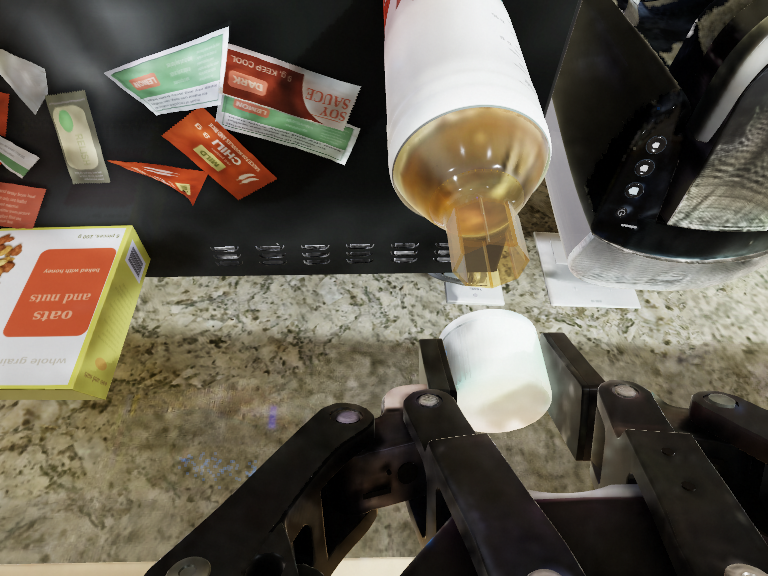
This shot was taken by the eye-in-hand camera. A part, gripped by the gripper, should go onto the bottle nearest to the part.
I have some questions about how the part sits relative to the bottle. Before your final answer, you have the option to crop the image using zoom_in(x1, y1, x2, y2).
zoom_in(340, 180, 660, 500)
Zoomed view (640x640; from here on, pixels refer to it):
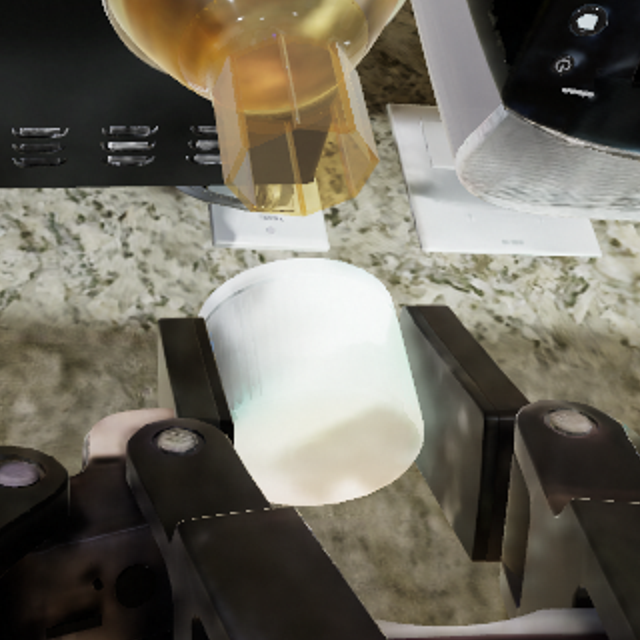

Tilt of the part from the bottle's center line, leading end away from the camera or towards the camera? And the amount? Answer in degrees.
11° away

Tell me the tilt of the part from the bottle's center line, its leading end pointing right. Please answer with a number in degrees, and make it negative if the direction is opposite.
1

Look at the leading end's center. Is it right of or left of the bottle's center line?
left

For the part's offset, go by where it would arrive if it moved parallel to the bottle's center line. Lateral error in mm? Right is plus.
-5.8 mm

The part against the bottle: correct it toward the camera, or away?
toward the camera

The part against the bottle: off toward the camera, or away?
away

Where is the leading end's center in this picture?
(293, 323)

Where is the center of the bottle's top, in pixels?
(300, 173)

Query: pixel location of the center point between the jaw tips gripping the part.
(295, 367)

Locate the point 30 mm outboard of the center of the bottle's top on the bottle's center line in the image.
(330, 320)

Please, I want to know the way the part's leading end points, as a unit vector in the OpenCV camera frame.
[0.03, -0.69, 0.73]

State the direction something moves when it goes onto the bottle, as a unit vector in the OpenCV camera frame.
[-0.04, -0.80, 0.60]

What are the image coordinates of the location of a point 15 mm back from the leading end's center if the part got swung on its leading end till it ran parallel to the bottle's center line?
(308, 408)

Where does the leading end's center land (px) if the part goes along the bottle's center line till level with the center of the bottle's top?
(269, 185)

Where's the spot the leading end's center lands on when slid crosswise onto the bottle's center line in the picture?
(328, 312)
